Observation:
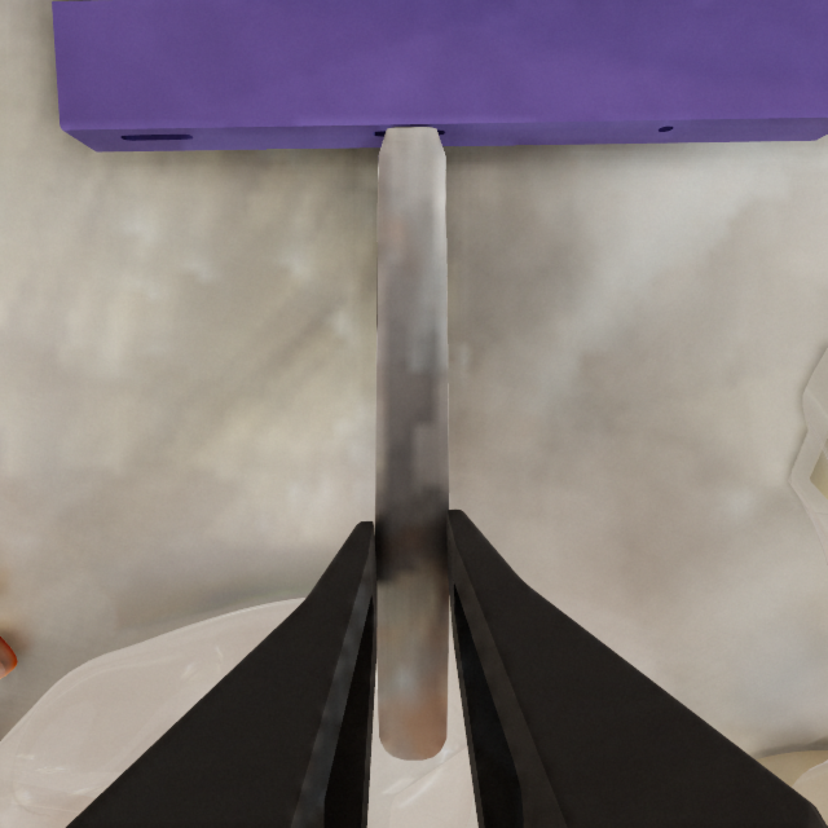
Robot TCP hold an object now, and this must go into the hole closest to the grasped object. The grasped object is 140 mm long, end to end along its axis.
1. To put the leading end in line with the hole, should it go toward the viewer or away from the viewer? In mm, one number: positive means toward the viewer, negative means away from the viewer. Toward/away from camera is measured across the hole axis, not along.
-3.7
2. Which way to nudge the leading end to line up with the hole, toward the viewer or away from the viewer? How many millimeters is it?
Away, 3.7 mm
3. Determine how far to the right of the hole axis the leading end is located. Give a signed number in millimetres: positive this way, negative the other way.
0.5
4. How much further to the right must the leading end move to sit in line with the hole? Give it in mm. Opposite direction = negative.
-0.5
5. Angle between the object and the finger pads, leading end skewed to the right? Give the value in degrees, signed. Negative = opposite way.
2
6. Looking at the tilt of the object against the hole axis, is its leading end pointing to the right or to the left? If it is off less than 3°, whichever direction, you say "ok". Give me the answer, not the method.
ok
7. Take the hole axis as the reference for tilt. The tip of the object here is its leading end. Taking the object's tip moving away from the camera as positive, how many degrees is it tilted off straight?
-15°
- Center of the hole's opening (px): (408, 133)
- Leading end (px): (411, 127)
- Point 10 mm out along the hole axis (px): (409, 195)
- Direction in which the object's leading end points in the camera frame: [0.00, -0.94, -0.35]
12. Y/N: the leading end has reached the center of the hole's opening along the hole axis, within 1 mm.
Yes
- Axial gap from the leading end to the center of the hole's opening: 0.6 mm
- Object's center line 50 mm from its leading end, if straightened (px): (413, 436)
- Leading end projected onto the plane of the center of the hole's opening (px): (411, 123)
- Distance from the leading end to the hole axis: 3.7 mm
